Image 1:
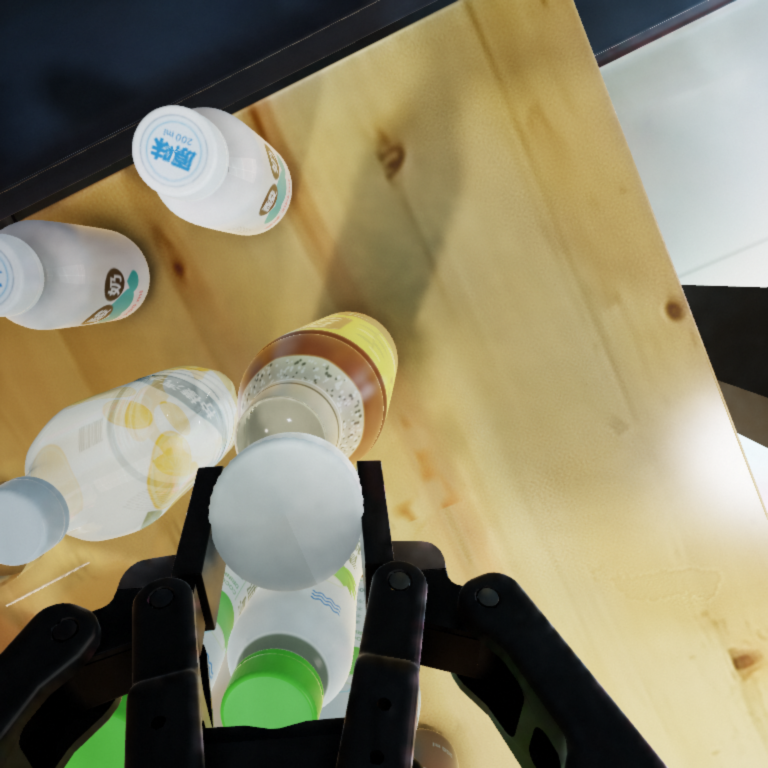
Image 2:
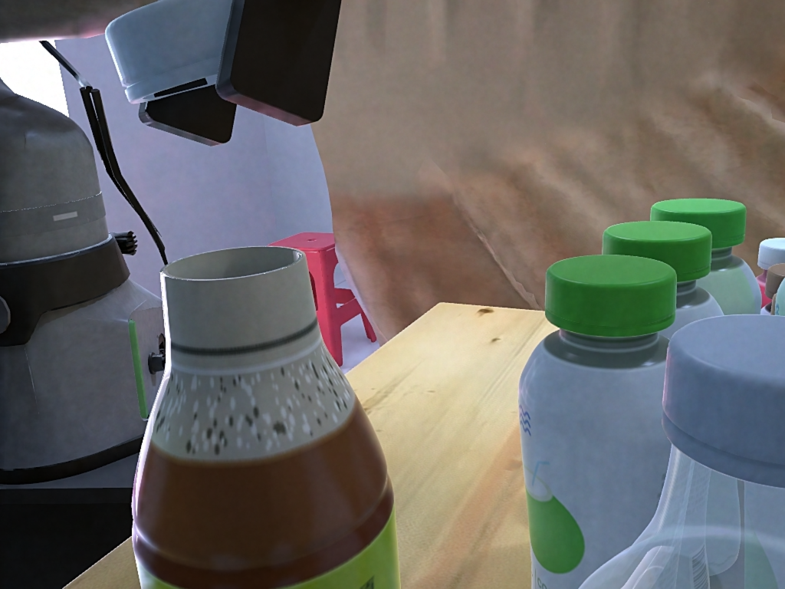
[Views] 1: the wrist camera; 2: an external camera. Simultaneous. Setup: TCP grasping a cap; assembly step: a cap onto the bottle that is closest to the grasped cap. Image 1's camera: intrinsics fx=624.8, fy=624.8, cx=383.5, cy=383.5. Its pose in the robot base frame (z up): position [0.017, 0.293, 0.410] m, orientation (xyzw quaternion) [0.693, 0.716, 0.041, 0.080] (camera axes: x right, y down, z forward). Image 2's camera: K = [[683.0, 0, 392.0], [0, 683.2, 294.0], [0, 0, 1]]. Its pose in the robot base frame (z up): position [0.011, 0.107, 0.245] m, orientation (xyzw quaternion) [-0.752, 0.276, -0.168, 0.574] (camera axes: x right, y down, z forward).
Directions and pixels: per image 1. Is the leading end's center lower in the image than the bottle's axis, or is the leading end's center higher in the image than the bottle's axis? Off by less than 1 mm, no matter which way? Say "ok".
lower
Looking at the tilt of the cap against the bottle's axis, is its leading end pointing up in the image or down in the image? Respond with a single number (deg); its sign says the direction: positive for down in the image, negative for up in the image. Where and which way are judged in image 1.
10.4
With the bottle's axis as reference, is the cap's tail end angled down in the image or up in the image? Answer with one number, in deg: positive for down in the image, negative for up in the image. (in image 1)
-10.4
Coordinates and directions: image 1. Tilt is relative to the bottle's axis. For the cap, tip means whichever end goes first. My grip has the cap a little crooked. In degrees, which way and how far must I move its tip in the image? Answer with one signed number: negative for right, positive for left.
-6.1°
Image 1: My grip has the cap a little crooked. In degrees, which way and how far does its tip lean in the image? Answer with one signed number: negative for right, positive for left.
6.1°
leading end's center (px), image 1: (292, 503)
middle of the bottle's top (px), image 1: (281, 441)
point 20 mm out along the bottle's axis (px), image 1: (267, 458)
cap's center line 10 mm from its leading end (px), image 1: (288, 510)
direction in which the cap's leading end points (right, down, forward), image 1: [-0.05, 0.01, 1.00]
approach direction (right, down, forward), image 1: [0.06, -0.17, 0.98]
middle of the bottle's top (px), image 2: (234, 261)
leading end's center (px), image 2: (215, 79)
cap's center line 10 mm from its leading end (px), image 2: (199, 34)
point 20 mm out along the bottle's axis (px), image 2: (222, 172)
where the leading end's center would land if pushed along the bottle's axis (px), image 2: (237, 249)
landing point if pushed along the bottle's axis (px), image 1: (316, 461)
